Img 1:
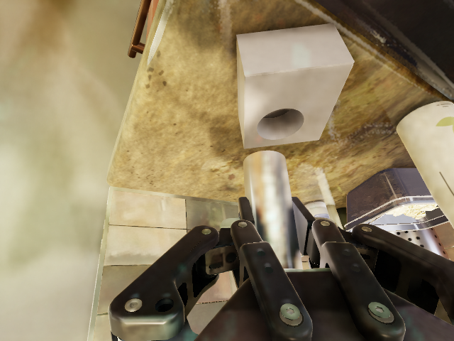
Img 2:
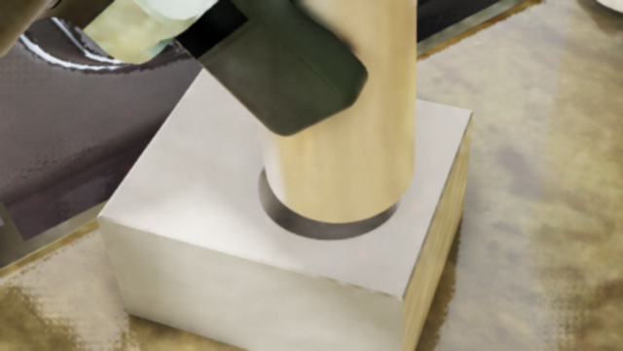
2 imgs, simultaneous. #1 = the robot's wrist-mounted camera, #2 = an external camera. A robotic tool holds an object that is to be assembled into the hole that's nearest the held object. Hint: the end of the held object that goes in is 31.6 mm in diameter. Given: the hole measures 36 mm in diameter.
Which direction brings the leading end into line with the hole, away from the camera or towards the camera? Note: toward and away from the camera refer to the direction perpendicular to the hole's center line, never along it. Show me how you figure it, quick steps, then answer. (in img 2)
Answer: Img 2: leading end at [340, 164], hole at [330, 184]
Img 1: leading end at [264, 161], hole at [280, 125]
Let g be the gap along the axis, d the offset away from img 2's camera, and s the offset to the right in img 2
s ≈ 2.3 mm
In img 2 it looks 4.0 mm out along the axis: 0.69 g + 0.72 d - 0.01 s = 4.0
In img 1 it looks -17.9 mm across the axis (right is positive): 1.0 d + 0.08 s = -17.9
Solving: g = 24.7 mm, d = -18.1 mm
Answer: away
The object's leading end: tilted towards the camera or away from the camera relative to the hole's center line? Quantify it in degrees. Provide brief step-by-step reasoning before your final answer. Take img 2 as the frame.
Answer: Leading end at [340, 164]
30 mm back along its center line: [333, 60]
If it were straight, that would be at [336, 51]
The difference has a component of 8.5 px towards the camera
At about 3.36 px/mm, that's 8.5 / 3.36 = 2.5 mm
Its tail end leans asin(2.5 / 30) = 5° that way, so its leading end points away from the camera
Answer: away, 5°
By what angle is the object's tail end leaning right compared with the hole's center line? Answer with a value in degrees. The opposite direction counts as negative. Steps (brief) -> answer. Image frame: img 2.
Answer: Leading end at [340, 164]
30 mm back along its center line: [333, 60]
If it were straight, that would be at [336, 51]
The difference has a component of 3.7 px left
At about 5.39 px/mm, that's 3.7 / 5.39 = 0.7 mm
Its tail end leans asin(0.7 / 30) = 1° that way, so its leading end points right
Answer: -1
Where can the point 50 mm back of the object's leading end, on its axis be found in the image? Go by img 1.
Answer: [271, 228]
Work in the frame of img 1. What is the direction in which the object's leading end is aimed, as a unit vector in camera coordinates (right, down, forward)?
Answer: [-0.02, -0.88, 0.48]
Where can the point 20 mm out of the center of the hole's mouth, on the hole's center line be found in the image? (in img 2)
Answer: [328, 123]
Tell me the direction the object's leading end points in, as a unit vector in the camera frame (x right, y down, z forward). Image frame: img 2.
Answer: [0.07, 0.63, 0.77]
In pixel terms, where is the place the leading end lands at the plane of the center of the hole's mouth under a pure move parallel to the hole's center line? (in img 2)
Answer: [342, 240]
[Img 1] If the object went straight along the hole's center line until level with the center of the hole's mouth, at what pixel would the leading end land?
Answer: [258, 134]
